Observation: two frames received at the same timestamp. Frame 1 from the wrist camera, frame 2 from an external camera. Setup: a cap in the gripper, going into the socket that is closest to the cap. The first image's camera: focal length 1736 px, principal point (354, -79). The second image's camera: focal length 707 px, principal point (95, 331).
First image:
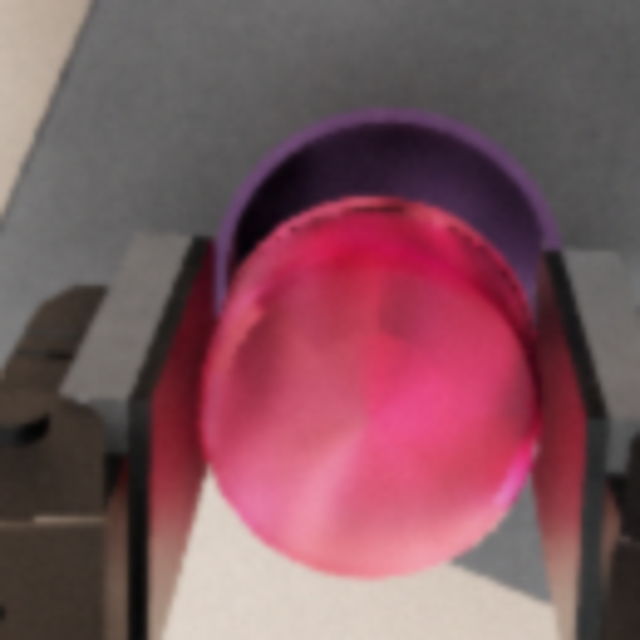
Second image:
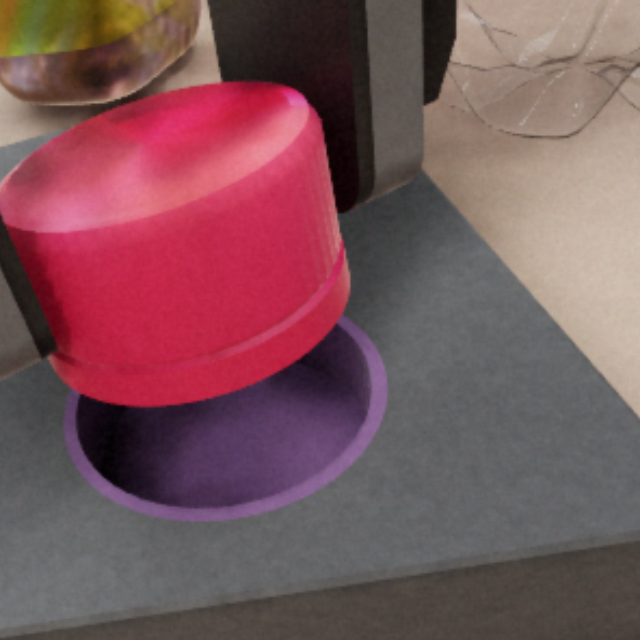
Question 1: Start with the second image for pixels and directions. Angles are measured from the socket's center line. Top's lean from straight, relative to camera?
3.0° away from the camera.
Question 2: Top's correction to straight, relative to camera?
3.0° toward the camera.
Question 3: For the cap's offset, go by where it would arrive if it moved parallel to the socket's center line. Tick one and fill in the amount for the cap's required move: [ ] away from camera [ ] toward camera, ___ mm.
Away from camera, 2.2 mm
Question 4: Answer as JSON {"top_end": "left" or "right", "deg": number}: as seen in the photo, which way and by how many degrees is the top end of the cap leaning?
{"top_end": "left", "deg": 1.9}
